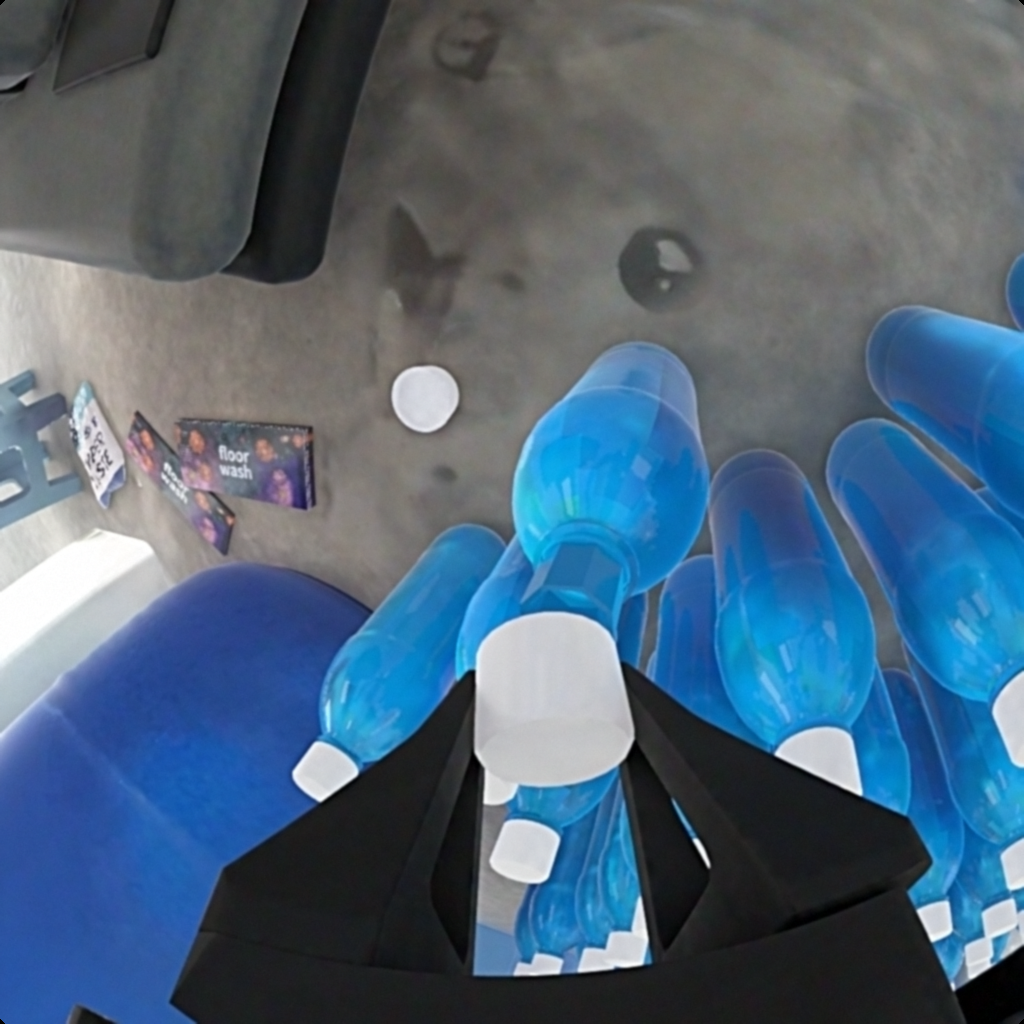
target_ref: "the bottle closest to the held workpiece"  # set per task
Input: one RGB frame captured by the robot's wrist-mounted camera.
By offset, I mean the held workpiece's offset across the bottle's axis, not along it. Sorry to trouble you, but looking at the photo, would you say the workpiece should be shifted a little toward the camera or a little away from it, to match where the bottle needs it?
away
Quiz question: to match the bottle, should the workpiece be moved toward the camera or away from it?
Away from it
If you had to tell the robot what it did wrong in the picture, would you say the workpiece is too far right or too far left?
I'd say it's too far left.
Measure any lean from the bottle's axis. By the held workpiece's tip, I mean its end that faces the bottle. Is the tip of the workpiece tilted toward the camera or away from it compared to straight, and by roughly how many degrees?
Toward the camera, 1.8°
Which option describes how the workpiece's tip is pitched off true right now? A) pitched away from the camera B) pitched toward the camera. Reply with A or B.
B
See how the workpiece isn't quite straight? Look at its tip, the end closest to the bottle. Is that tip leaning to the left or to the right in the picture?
Left
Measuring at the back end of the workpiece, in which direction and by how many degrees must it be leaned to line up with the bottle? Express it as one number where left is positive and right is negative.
+19.9°
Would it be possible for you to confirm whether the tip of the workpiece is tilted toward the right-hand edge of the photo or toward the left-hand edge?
It is tilted toward the left-hand edge.
